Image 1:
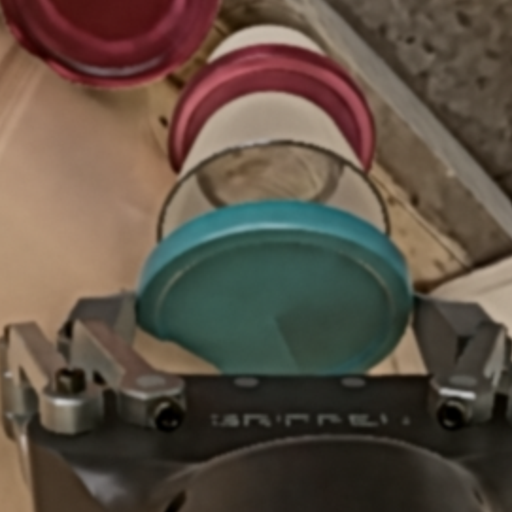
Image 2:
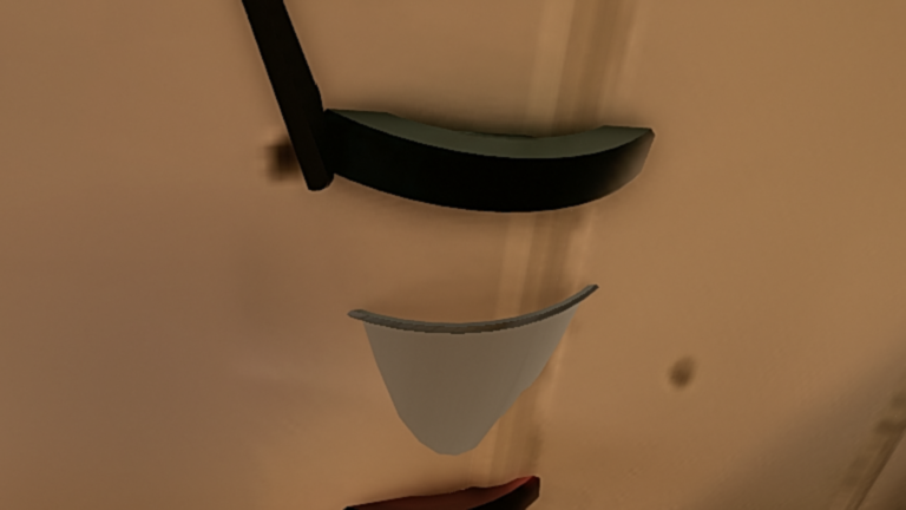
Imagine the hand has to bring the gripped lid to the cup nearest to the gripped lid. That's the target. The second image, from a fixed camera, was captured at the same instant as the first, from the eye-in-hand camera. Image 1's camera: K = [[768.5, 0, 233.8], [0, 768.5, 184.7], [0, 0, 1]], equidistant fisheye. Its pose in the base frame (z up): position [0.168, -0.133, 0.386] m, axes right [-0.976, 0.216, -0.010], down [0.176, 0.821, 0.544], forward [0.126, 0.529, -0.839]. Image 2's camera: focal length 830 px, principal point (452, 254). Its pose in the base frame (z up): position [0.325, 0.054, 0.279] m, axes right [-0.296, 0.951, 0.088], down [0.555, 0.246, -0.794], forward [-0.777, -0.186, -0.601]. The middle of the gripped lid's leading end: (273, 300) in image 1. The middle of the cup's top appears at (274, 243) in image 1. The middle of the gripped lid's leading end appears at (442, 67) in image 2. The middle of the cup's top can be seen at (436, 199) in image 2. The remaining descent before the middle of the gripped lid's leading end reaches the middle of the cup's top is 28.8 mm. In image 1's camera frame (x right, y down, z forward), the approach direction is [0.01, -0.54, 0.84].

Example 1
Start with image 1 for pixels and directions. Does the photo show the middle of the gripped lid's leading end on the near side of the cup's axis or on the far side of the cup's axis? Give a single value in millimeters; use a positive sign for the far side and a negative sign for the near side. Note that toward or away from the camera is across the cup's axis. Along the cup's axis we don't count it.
-0.7

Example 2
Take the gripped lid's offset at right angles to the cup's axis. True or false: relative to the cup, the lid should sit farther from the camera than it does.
True

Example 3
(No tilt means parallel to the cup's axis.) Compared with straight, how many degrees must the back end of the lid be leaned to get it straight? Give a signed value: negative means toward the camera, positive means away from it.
-9°

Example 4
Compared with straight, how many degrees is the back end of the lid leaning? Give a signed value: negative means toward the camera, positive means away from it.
+9°
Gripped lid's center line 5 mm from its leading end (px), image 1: (274, 314)
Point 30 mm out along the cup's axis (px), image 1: (277, 305)
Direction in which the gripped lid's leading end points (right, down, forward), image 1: [0.00, -0.67, 0.75]
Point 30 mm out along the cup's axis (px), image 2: (448, 60)
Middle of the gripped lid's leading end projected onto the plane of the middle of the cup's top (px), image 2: (430, 200)
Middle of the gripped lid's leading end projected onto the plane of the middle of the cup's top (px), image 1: (271, 242)
